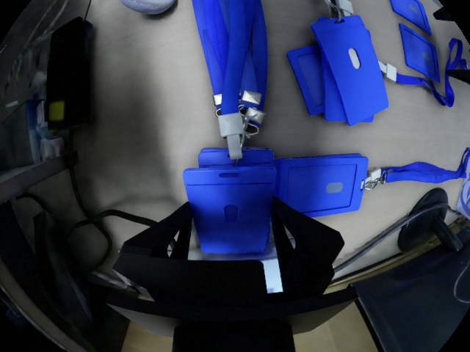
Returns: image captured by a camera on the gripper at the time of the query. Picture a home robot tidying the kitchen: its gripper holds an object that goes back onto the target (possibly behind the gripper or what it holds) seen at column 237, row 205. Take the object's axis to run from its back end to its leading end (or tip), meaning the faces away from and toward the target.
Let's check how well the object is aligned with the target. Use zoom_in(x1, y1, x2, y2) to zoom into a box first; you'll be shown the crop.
zoom_in(130, 110, 330, 310)
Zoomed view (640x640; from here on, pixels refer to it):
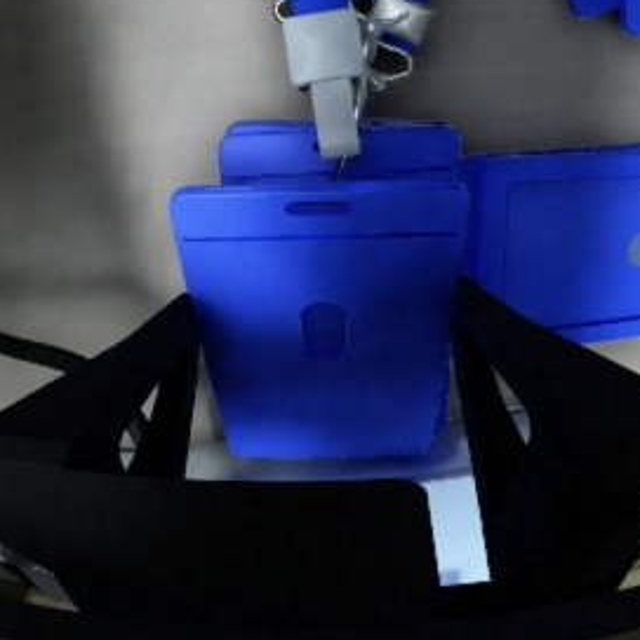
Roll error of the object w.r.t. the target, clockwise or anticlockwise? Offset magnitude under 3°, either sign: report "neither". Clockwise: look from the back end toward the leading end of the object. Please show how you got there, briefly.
Across its leading end, its midline runs from (205, 346) to (446, 341)
Matched to the target, that would run from (205, 347) to (446, 340)
So it's rolled about 1° clockwise
Answer: neither
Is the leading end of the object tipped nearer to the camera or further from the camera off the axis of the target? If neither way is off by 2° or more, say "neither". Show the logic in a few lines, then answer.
If it were straight, the object would be seen about 32° from end-on
It's seen about 48° from end-on
Its back end leans 48 - 32 = 16° further from the camera, so its leading end points nearer to the camera
Answer: nearer
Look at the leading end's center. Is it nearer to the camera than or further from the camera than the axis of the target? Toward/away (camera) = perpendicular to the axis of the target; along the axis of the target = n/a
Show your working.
Leading end at (325, 345), target at (345, 306)
Gap along the axis ≈ 19.0 mm
Pushed straight on, it lands at (324, 313)
Its miss has a component of 7.0 px further from the camera
Scale that way ≈ 2.82 px/mm
Offset = 7.0 / 2.82 = 2.5 mm
Answer: further
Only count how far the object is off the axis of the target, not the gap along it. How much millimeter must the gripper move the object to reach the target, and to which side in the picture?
6.4 mm to the right
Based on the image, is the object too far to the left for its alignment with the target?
Yes
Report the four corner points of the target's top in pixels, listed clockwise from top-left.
(214, 135), (461, 124), (447, 434), (252, 444)
